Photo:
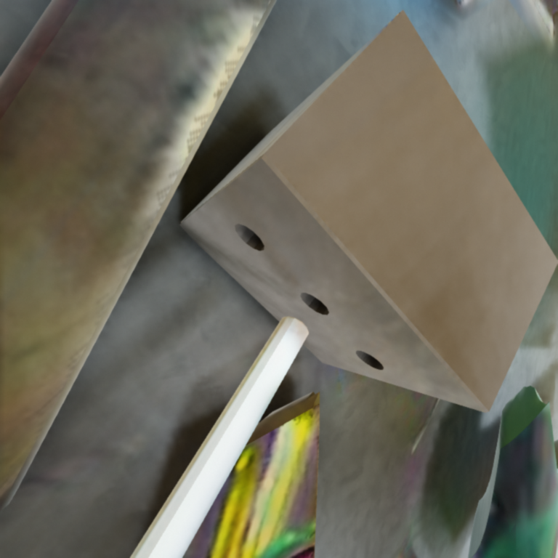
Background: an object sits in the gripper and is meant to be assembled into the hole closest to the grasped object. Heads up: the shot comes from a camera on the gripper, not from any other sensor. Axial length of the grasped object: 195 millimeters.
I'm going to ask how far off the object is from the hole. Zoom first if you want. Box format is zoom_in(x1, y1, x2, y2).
zoom_in(180, 250, 350, 420)
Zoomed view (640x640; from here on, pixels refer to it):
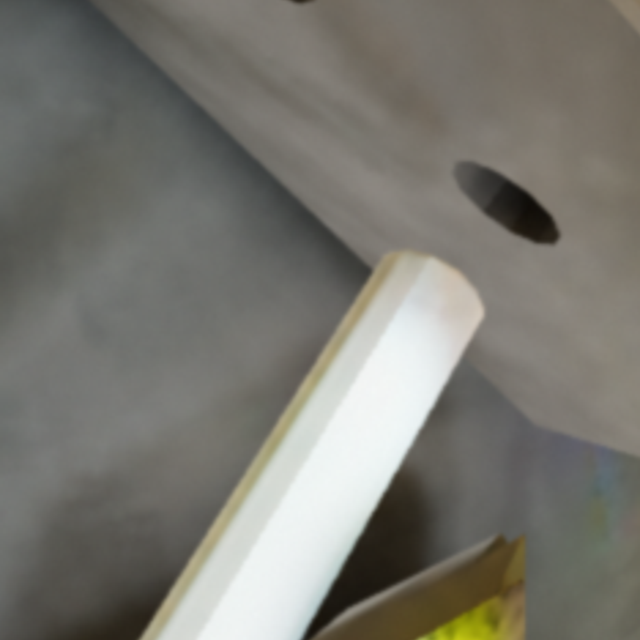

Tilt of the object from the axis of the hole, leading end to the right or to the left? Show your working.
Leading end at (435, 282)
20 mm back along its center line: (283, 536)
If it were straight, that would be at (253, 530)
The difference has a component of 27.4 px to the right
At about 16.39 px/mm, that's 27.4 / 16.39 = 1.7 mm
Its back end leans asin(1.7 / 20) = 5° that way, so its leading end points to the left
Answer: Left

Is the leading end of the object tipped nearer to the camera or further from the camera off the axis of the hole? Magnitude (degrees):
Further, 13 degrees

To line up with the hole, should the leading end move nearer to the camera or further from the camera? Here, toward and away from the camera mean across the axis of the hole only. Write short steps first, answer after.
Leading end at (435, 282), hole at (505, 203)
Gap along the axis ≈ 6.5 mm
Pushed straight in, it lands at (488, 210)
Its miss has a component of 15.3 px further from the camera
Scale that way ≈ 4.8 px/mm
Offset = 15.3 / 4.8 = 3.2 mm
Answer: Nearer

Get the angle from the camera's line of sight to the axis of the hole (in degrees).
71 degrees

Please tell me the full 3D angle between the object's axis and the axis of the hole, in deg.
14 degrees
